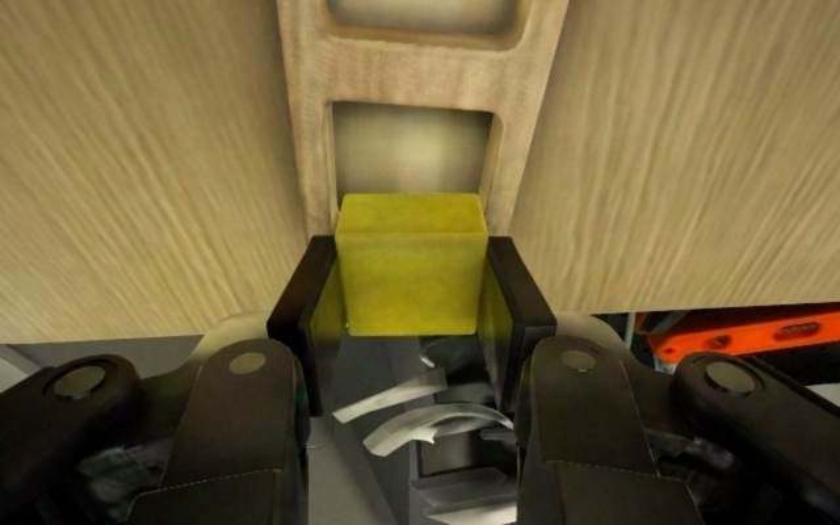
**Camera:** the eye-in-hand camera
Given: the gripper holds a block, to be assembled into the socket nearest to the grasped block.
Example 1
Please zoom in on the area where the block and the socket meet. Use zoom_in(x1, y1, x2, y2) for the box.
zoom_in(220, 50, 570, 400)
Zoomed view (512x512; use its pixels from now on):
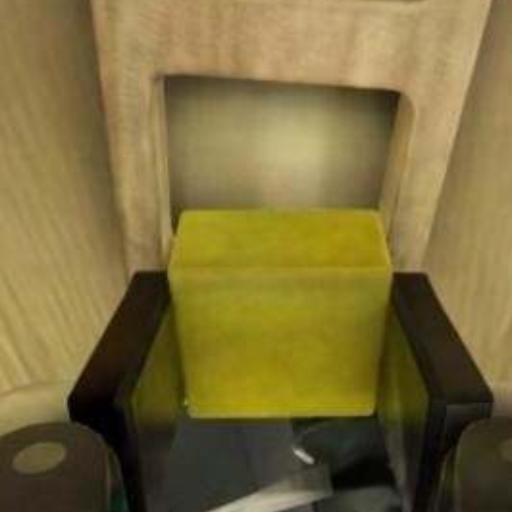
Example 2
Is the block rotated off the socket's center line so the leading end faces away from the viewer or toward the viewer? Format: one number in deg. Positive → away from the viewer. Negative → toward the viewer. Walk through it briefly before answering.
Leading end at (280, 285)
10 mm back along its center line: (280, 322)
If it were straight, that would be at (280, 324)
The difference has a component of 2.2 px toward the viewer
At about 4.53 px/mm, that's 2.2 / 4.53 = 0.5 mm
Its tail end leans asin(0.5 / 10) = 3° that way, so its leading end points away from the viewer
Answer: 3
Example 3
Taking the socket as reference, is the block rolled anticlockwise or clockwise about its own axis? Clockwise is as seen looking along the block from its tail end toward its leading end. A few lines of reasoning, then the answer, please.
Across its leading end, its midline runs from (189, 285) to (370, 284)
Matched to the socket, that would run from (189, 279) to (369, 290)
So it's rolled about 4° anticlockwise
Answer: anticlockwise
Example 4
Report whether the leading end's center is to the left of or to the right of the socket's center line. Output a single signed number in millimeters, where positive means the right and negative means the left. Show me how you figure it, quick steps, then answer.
Leading end at (280, 285), socket at (278, 196)
Gap along the axis ≈ 6.2 mm
Pushed straight in, it lands at (280, 263)
Its miss has a component of 0.9 px to the right
Scale that way ≈ 5.78 px/mm
Offset = 0.9 / 5.78 = 0.2 mm
Answer: 0.2
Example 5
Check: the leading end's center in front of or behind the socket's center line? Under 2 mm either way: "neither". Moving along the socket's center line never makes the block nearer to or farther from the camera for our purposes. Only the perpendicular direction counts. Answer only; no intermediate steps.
behind
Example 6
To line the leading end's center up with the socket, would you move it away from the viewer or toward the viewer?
toward
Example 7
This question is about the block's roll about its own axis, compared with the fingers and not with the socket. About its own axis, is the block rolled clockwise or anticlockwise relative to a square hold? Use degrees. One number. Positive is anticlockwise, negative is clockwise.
1
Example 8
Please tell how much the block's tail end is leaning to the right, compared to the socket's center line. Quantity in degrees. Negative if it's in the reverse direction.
0
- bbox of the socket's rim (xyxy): [149, 70, 423, 291]
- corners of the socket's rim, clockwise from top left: (149, 70), (423, 92), (377, 291), (163, 280)
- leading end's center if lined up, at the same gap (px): (279, 217)
